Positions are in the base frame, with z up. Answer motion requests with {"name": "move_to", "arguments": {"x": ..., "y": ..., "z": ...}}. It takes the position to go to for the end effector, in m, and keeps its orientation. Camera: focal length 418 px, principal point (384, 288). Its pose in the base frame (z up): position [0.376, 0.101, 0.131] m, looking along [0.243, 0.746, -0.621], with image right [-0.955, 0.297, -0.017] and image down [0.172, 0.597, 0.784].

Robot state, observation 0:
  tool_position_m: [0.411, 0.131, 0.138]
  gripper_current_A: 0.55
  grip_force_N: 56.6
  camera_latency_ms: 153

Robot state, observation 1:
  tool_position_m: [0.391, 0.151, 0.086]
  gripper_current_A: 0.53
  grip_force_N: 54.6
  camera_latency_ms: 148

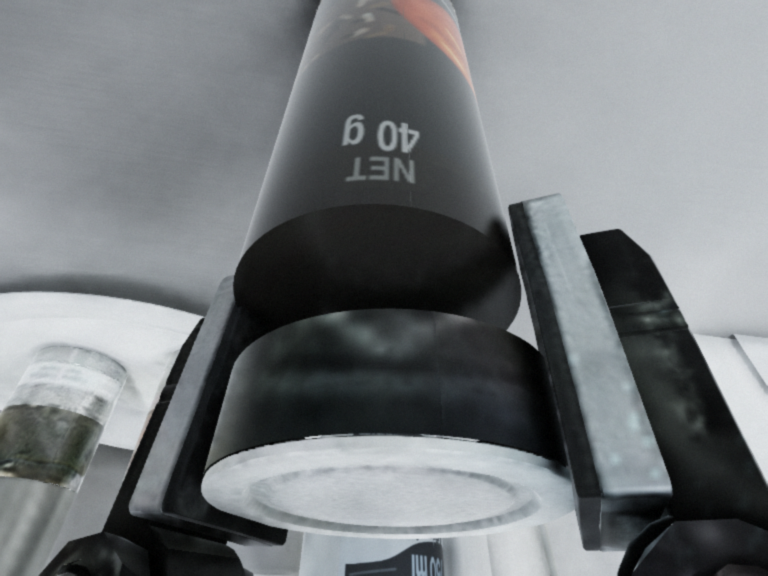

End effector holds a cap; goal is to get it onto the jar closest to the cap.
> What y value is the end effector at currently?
0.151 m
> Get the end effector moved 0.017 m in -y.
{"name": "move_to", "arguments": {"x": 0.391, "y": 0.134, "z": 0.086}}
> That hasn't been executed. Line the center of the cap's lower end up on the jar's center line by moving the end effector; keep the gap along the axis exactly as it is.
{"name": "move_to", "arguments": {"x": 0.392, "y": 0.148, "z": 0.086}}
